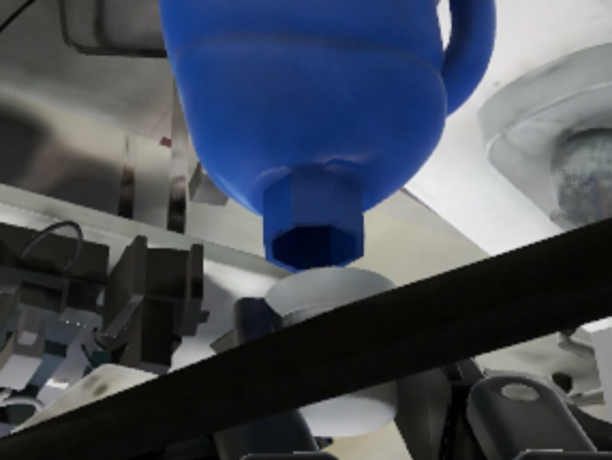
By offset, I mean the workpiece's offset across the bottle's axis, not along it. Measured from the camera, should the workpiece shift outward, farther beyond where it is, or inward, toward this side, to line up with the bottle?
Inward
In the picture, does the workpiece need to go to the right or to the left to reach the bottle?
It needs to go to the left.
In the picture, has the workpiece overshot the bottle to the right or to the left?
It has overshot to the right.
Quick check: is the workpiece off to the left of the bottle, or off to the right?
It's off to the right.
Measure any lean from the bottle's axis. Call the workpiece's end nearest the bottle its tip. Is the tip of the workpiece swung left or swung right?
It's swung left.
